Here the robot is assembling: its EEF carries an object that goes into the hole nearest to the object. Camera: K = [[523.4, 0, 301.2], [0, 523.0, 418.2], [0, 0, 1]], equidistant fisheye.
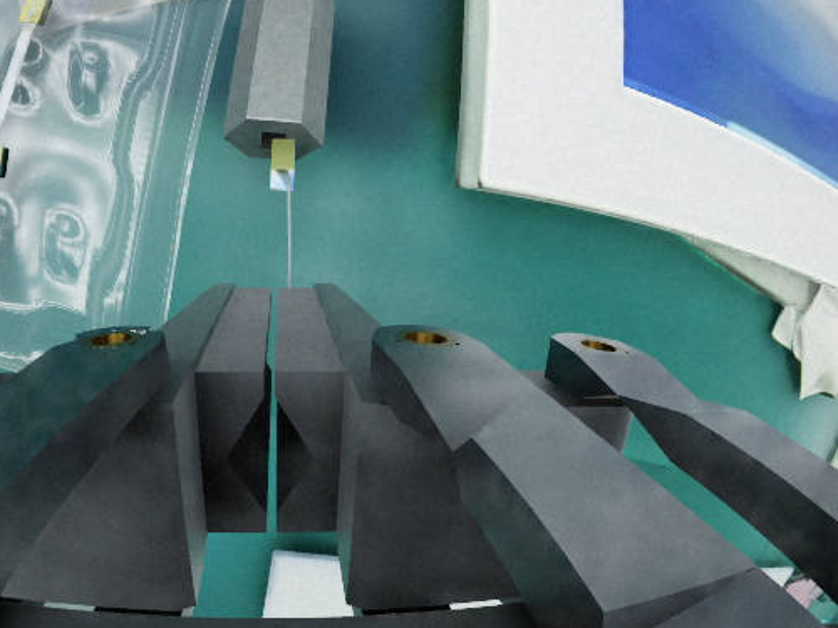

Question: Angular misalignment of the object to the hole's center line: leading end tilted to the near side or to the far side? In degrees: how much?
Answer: far side, 20°

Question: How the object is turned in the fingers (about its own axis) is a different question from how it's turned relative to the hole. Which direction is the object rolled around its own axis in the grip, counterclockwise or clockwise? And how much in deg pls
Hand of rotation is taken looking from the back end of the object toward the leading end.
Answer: clockwise, 1°

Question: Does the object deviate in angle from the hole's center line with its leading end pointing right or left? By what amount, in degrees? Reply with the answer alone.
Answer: left, 3°

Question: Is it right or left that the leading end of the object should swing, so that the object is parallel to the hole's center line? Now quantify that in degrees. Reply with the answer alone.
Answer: right, 3°
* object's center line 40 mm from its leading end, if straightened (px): (268, 300)
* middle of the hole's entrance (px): (272, 141)
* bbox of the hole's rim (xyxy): [260, 131, 286, 150]
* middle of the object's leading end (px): (283, 149)
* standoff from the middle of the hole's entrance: 1 mm

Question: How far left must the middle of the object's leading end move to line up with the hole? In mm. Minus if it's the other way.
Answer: 3

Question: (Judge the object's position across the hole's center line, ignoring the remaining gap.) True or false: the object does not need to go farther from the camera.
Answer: True

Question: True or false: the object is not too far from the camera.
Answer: False
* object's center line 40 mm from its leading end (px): (279, 279)
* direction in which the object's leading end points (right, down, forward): [0.00, -0.96, 0.30]
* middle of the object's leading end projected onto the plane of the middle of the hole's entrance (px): (283, 144)
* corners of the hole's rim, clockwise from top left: (260, 131), (286, 133), (284, 150), (260, 148)
